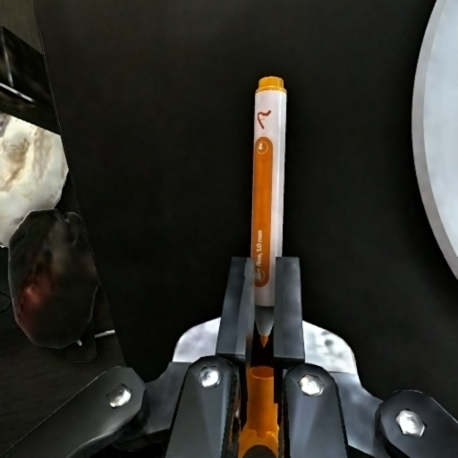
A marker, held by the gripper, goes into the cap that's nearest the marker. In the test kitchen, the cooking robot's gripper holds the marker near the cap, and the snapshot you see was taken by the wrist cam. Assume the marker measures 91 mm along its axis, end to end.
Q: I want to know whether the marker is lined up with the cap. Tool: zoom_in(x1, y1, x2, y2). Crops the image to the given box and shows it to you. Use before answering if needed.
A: zoom_in(190, 260, 350, 420)
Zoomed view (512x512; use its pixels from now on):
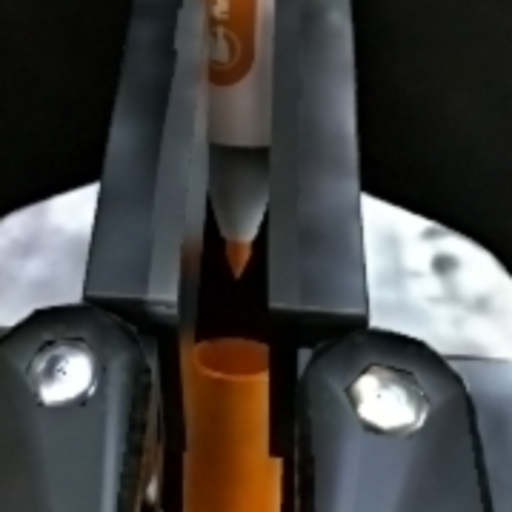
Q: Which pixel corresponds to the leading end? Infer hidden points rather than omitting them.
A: (237, 281)
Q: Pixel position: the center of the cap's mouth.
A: (234, 357)
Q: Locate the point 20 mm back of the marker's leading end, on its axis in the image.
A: (241, 97)
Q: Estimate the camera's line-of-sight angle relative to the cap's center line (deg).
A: 66
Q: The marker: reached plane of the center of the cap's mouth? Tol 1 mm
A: no
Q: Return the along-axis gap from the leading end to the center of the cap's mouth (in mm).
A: 7
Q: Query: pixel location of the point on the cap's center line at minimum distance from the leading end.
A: (236, 289)
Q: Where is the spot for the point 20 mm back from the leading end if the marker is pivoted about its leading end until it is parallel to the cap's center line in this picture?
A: (241, 97)
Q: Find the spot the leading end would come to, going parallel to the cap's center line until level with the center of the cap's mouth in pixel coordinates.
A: (235, 348)
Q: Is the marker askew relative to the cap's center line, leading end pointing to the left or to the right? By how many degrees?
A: 0°
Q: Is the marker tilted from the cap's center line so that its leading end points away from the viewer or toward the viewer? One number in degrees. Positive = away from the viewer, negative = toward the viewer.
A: 1
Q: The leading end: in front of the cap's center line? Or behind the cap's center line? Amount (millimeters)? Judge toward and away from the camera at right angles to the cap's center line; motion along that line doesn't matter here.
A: 2 mm behind
